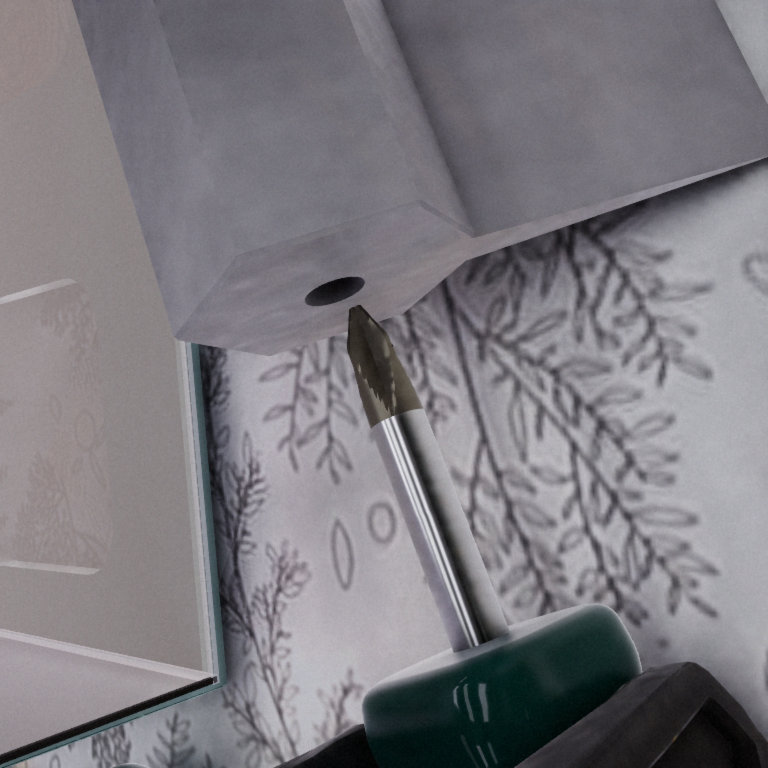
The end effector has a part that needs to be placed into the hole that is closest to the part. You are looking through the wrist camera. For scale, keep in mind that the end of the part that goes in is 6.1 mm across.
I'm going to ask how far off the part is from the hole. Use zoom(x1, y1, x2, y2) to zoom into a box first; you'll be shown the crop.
zoom(220, 170, 640, 590)
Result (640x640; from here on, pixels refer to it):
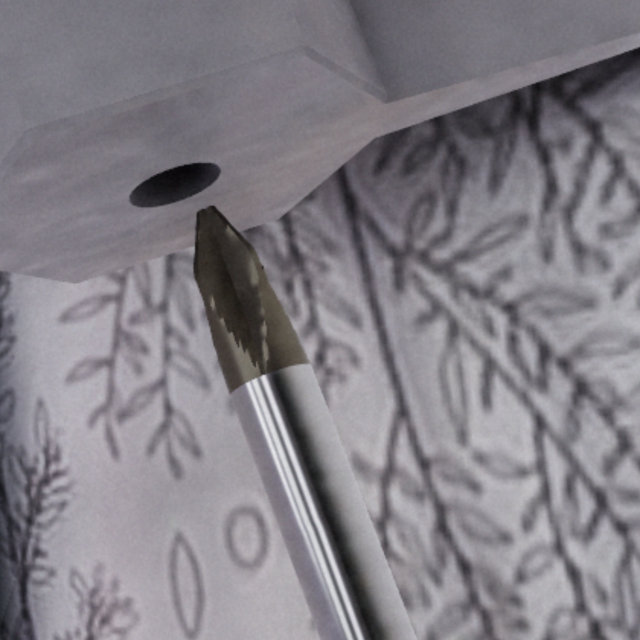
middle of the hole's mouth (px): [175, 185]
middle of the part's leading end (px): [206, 210]
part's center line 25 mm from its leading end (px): [330, 539]
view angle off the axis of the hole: 70°
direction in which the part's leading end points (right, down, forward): [-0.35, -0.91, 0.22]
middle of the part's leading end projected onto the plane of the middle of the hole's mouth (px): [193, 175]

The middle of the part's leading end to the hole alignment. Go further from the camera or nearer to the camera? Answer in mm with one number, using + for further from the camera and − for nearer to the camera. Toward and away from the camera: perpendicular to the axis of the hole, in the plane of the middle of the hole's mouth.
0.7

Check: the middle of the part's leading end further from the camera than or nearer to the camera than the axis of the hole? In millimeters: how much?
nearer, 0.7 mm

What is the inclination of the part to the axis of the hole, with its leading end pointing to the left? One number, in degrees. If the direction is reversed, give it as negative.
1

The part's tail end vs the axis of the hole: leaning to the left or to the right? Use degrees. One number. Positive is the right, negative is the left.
1
